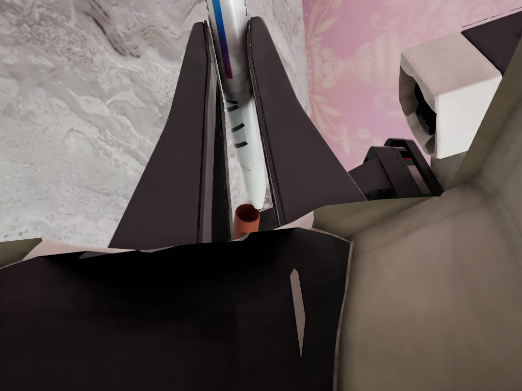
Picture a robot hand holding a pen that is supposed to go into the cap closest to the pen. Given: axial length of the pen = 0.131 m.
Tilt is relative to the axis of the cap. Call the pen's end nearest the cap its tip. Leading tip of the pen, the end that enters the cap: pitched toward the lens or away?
Away

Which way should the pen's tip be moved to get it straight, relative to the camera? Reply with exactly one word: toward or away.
toward

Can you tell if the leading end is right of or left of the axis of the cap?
Right

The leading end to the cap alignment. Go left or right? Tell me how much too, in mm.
Left, 4.4 mm

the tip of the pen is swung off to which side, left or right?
right

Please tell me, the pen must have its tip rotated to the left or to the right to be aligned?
To the left.

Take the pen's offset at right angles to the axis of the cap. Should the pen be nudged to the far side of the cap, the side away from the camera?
Yes

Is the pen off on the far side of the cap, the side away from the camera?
No
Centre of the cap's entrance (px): (247,213)
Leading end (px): (259,209)
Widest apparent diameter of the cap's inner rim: 22 px
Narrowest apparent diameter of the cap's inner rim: 17 px
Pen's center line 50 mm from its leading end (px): (243,115)
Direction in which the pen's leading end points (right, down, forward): [0.09, 0.63, 0.77]
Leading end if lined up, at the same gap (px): (249,205)
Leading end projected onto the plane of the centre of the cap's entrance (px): (257,217)
